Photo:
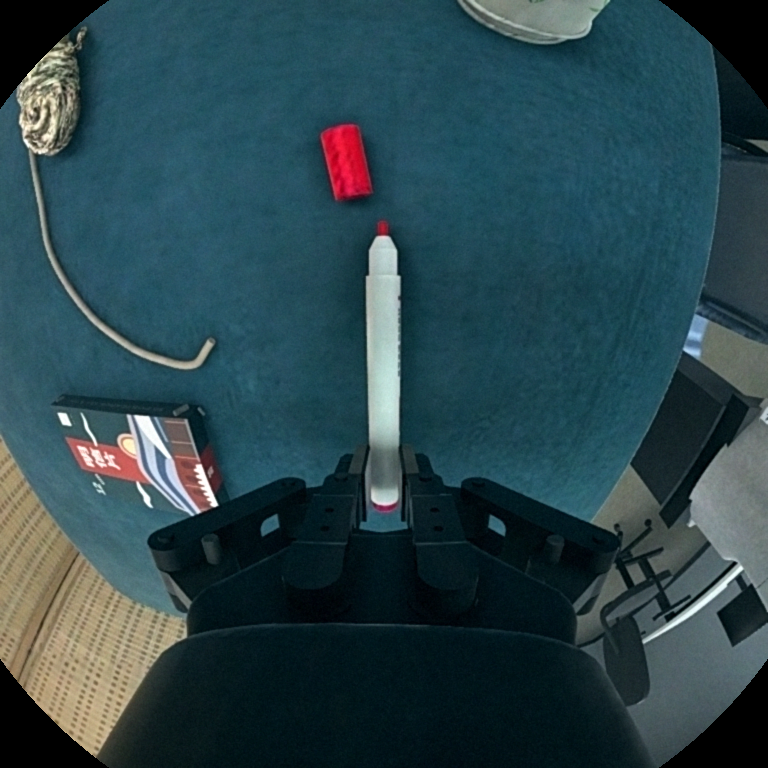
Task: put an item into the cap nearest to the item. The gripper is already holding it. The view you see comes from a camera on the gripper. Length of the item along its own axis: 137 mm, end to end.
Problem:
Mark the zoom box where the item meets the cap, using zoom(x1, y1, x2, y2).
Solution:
zoom(300, 150, 450, 300)
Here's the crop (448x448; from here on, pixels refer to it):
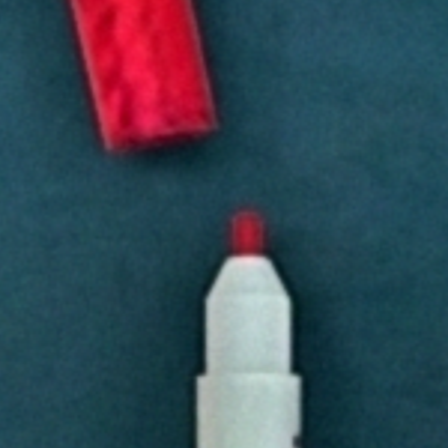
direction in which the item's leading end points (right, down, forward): [-0.01, -0.97, -0.26]
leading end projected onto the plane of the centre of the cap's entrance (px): (229, 126)
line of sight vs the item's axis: 76°
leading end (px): (247, 213)
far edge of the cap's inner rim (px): (164, 142)
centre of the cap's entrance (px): (162, 140)
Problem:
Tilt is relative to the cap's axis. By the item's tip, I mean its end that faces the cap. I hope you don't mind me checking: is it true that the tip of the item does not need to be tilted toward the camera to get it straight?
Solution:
No
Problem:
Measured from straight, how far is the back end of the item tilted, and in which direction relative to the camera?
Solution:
15°, toward the camera
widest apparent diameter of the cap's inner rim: 97 px
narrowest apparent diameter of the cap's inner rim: 7 px
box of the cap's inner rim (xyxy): [115, 129, 210, 151]
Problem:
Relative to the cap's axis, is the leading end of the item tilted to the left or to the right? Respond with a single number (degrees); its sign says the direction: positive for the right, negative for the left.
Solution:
11
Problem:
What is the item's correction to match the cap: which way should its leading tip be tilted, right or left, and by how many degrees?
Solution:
Left, 11 degrees
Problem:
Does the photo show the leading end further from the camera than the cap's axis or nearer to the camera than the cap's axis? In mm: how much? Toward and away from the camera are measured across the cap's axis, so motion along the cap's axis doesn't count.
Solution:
Unclear from this view: somewhere between 15.0 mm nearer and 8.0 mm further. A closer look or another angle would help.
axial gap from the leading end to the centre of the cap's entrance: 13.0 mm
